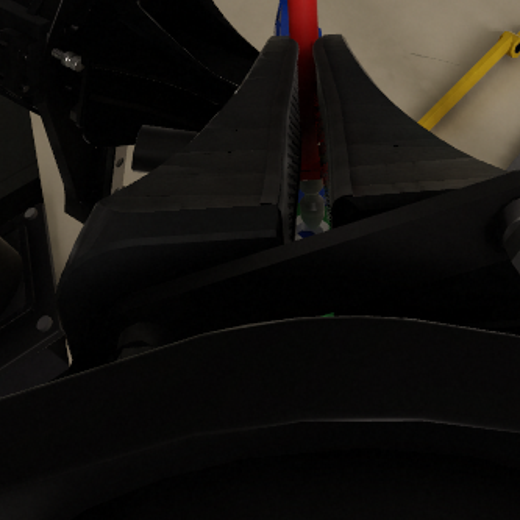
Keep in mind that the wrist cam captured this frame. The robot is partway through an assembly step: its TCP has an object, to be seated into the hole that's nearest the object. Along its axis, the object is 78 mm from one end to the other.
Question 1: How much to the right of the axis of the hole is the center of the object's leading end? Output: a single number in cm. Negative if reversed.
0.04
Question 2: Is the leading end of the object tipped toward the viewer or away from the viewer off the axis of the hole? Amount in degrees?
away, 4°
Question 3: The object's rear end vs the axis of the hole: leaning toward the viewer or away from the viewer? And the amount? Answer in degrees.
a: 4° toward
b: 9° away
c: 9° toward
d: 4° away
a
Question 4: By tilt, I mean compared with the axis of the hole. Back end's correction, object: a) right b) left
a
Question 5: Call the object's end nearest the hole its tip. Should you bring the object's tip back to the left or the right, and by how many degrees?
The left, 13°
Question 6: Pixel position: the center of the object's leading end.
[313, 225]
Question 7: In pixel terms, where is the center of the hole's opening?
[310, 231]
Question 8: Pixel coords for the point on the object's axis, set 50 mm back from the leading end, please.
[304, 48]
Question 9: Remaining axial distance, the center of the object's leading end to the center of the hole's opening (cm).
0.19 cm
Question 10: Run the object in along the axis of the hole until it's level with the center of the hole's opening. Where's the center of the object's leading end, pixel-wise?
[311, 231]
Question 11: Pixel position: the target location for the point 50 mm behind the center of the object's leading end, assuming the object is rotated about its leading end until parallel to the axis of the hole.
[358, 49]
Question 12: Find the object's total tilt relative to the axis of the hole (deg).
14°
